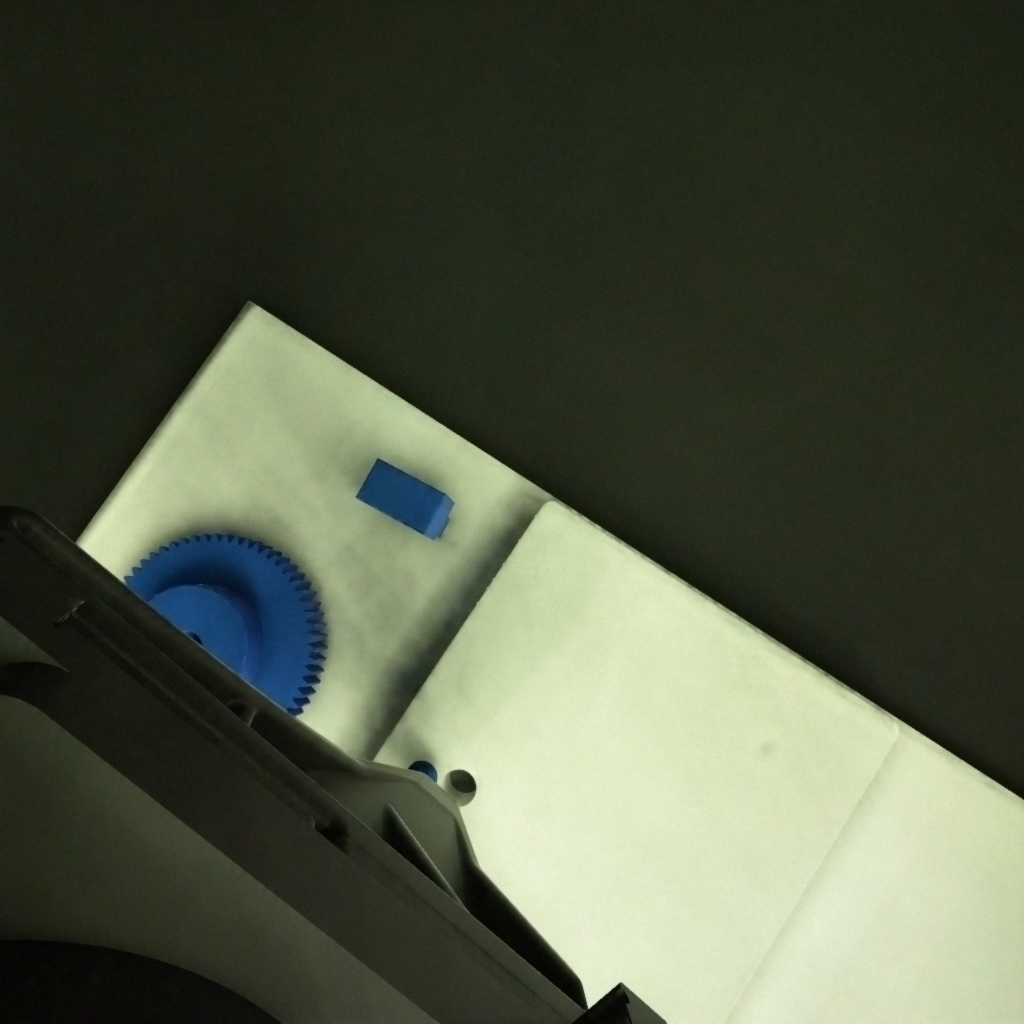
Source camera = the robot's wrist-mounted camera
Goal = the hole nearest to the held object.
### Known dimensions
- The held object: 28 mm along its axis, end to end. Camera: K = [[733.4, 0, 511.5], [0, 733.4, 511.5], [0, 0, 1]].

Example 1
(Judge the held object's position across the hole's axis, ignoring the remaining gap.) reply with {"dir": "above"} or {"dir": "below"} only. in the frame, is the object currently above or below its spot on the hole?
{"dir": "above"}

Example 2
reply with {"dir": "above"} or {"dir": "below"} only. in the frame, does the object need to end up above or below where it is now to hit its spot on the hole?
{"dir": "below"}

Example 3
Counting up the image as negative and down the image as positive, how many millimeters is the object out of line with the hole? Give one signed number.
-3 mm

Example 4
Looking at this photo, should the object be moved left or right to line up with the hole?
It should be moved right.
